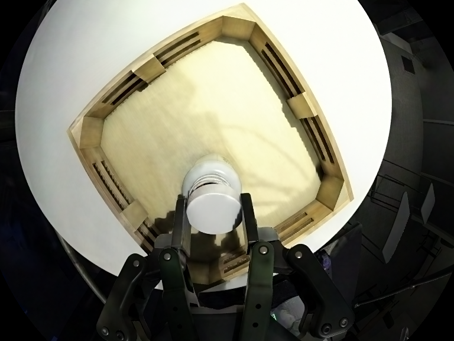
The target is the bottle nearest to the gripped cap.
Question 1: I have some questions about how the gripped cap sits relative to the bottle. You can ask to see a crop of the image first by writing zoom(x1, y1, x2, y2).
zoom(150, 150, 250, 250)
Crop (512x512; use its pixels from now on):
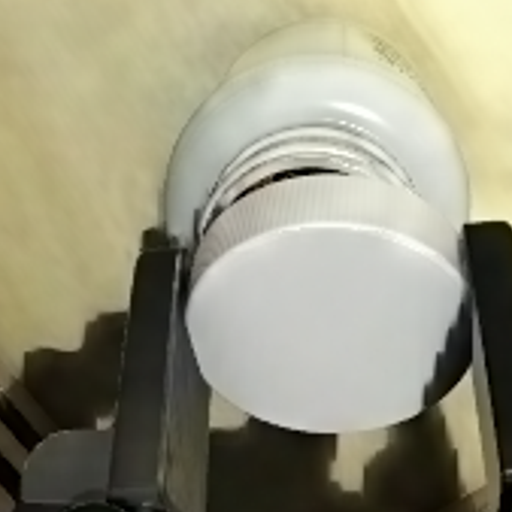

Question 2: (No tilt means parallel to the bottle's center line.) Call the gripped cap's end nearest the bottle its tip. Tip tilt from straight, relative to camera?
18° toward the camera.

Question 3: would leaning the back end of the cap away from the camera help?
no

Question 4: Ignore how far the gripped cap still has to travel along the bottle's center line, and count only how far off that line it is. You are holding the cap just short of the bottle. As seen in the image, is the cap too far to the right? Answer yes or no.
Yes

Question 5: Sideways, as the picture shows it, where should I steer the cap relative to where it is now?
Further left
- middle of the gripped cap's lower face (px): (332, 289)
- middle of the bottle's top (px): (312, 267)
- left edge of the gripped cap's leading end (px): (192, 282)
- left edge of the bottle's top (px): (197, 260)
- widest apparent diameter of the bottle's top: 228 px
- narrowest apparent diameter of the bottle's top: 209 px
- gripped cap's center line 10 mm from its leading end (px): (332, 337)
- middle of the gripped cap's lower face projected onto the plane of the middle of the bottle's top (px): (332, 268)
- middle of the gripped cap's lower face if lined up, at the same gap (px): (310, 287)
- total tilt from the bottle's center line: 18°
